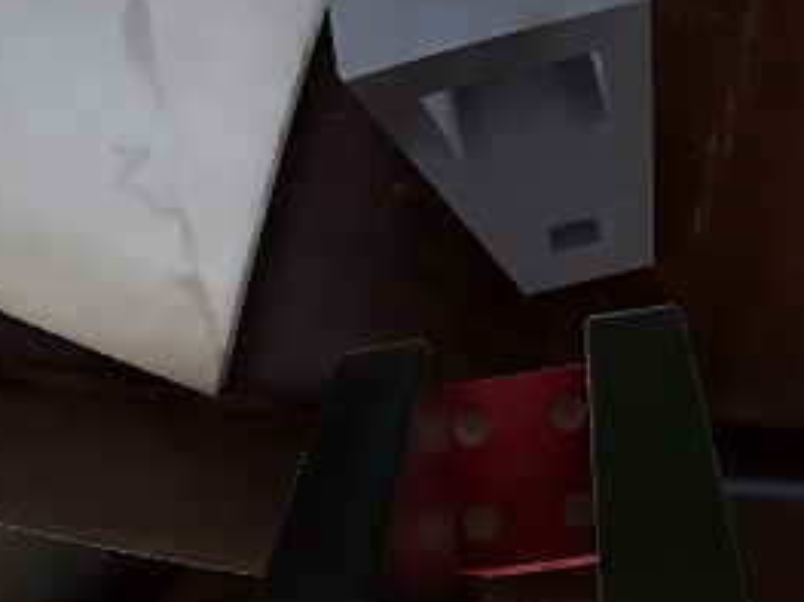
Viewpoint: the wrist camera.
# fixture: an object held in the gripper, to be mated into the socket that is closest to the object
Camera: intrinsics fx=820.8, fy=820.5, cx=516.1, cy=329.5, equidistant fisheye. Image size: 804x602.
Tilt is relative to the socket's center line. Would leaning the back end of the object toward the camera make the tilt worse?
Yes

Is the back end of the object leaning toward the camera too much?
Yes

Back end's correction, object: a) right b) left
a

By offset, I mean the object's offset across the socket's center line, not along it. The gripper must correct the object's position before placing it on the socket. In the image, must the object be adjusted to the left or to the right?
To the right

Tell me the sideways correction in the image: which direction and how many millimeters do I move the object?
Right, 5 mm

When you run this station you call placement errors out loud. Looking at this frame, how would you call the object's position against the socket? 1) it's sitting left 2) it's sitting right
1
